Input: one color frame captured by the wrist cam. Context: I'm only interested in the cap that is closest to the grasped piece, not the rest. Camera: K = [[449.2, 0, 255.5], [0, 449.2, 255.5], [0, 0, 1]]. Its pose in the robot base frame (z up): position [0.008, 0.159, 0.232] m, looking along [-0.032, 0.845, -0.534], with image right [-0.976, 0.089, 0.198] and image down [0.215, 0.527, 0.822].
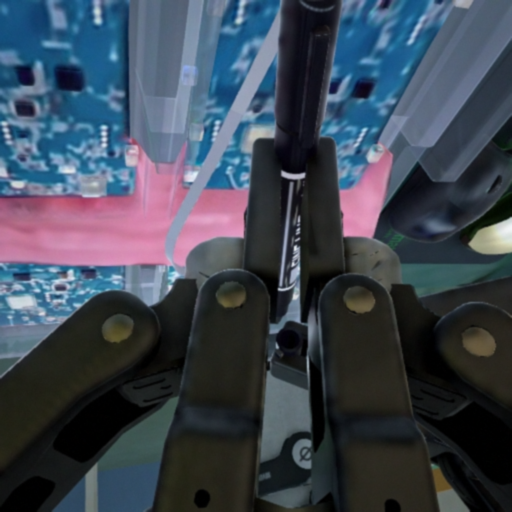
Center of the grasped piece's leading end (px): (276, 323)
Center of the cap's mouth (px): (289, 339)
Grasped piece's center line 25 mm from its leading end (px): (279, 296)
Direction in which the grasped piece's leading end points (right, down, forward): [0.00, 0.51, 0.86]
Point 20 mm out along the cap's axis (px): (292, 320)
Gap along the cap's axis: 0 mm
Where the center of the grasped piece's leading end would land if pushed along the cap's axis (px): (276, 323)

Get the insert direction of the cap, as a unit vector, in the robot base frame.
[0.07, 1.00, -0.03]

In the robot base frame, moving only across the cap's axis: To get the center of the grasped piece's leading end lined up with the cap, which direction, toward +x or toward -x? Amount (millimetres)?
4 mm -x

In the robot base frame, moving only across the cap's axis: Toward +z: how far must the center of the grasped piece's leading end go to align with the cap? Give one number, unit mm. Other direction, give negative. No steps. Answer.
8

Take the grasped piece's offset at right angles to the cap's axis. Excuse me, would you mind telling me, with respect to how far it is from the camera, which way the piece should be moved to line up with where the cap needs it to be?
Nearer the camera

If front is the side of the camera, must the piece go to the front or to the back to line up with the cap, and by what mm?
To the front, 6 mm.

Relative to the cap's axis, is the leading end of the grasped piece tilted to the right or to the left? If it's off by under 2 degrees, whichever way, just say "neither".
neither
